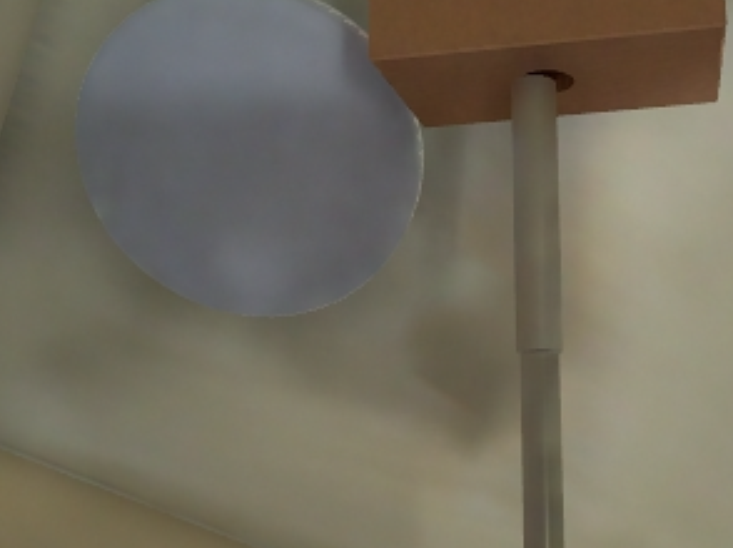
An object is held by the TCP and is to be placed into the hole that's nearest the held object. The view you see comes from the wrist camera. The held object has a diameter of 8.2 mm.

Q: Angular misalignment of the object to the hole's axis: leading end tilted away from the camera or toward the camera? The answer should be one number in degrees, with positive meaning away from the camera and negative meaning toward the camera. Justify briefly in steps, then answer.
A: If it were straight, the object would be seen about 66° from end-on
It's seen about 66° from end-on
Its tail end leans 66 - 66 = 0°
Answer: 0
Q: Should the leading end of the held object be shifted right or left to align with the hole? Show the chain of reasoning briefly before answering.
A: Leading end at (533, 84), hole at (545, 82)
Gap along the axis ≈ 3.0 mm
Pushed straight in, it lands at (533, 69)
Its miss has a component of 11.8 px left
Scale that way ≈ 5.31 px/mm
Offset = 11.8 / 5.31 = 2.2 mm
Answer: right
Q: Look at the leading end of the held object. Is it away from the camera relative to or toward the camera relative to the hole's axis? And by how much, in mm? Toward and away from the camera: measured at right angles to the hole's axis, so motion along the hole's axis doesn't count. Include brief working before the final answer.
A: Leading end at (533, 84), hole at (545, 82)
Gap along the axis ≈ 3.0 mm
Pushed straight in, it lands at (533, 69)
Its miss has a component of 13.7 px toward the camera
Scale that way ≈ 2.24 px/mm
Offset = 13.7 / 2.24 = 6.1 mm
Answer: 6.1 mm toward
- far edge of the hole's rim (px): (545, 94)
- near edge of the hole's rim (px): (545, 70)
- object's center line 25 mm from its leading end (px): (536, 215)
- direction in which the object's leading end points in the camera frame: [-0.03, -0.98, 0.18]
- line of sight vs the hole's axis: 66°
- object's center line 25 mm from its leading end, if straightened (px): (538, 215)
